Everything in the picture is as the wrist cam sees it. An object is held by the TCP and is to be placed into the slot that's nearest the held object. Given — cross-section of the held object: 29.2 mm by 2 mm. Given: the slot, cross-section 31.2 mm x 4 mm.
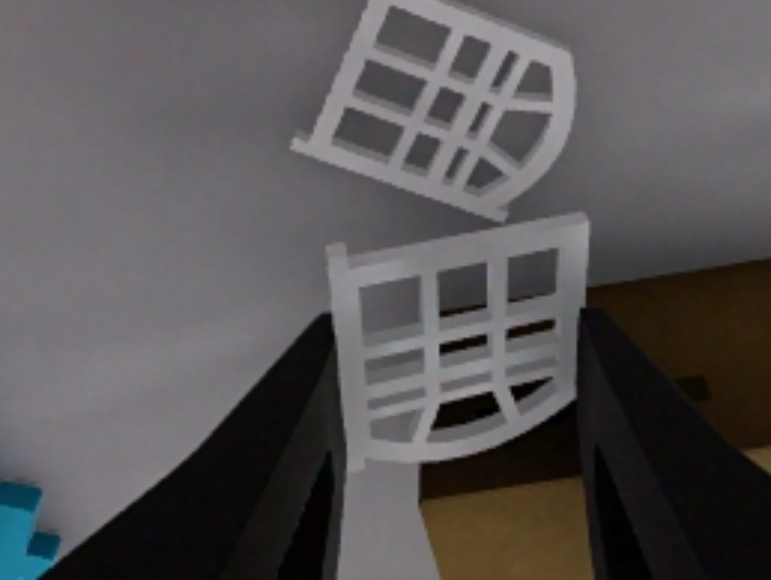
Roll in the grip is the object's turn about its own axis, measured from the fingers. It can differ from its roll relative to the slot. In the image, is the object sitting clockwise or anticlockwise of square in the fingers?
anticlockwise
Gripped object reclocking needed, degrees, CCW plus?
-15°
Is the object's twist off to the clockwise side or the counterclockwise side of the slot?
counterclockwise
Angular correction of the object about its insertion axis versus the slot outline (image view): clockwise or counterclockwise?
clockwise
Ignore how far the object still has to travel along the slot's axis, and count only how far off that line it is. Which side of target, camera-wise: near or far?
Near.
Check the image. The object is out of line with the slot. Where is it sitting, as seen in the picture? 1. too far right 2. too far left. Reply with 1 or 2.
2
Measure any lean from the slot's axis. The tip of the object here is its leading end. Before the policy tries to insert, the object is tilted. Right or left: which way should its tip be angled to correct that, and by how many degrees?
Right, 10 degrees
